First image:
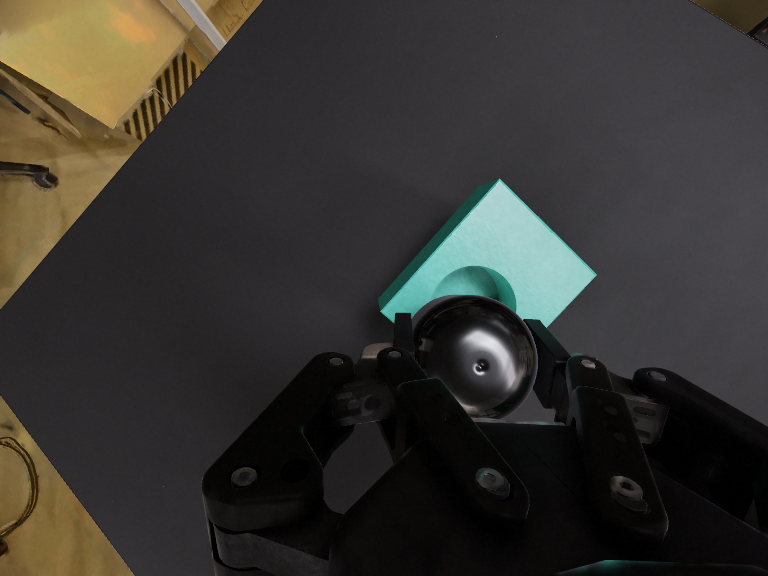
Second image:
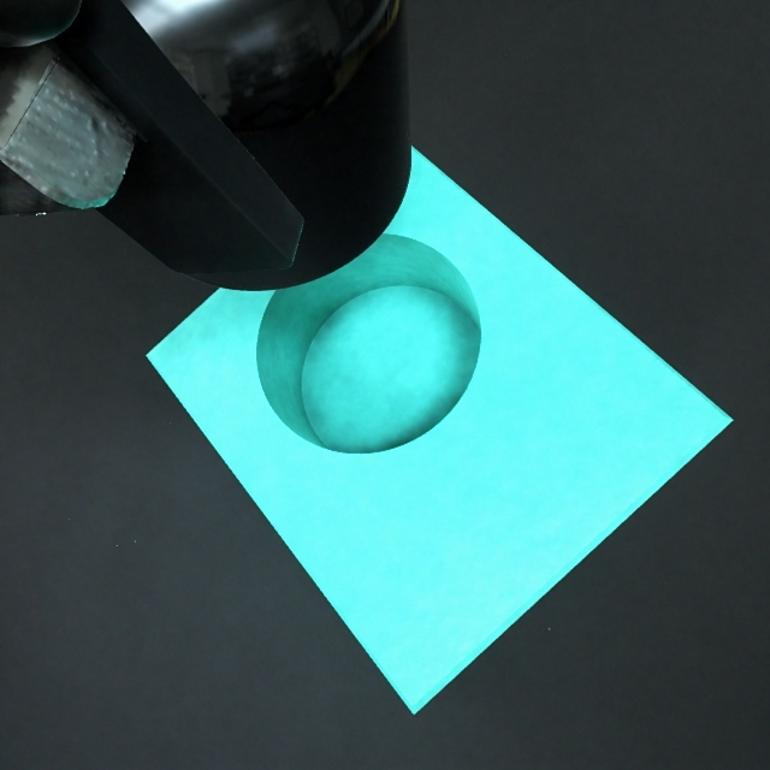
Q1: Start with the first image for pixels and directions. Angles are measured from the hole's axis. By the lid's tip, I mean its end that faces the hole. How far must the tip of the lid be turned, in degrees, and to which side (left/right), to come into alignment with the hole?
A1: 4.4 degrees, left
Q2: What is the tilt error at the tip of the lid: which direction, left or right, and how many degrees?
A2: Right, 4.4°
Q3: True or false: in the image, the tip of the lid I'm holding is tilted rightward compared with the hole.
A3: True
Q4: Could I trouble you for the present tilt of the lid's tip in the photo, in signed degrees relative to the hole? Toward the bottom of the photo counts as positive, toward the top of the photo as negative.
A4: +10.2°
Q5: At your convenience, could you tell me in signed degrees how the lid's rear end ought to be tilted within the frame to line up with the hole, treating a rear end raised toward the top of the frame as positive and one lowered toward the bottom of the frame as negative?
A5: -10.2°
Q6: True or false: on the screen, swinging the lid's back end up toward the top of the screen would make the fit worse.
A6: True
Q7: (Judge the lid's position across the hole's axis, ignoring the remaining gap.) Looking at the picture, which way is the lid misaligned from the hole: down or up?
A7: Down
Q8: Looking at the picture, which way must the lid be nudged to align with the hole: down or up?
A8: Up
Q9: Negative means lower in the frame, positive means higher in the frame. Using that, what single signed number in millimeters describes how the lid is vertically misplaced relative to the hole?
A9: -10 mm
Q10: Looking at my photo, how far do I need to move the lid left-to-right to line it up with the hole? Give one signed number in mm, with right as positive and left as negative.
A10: +20 mm
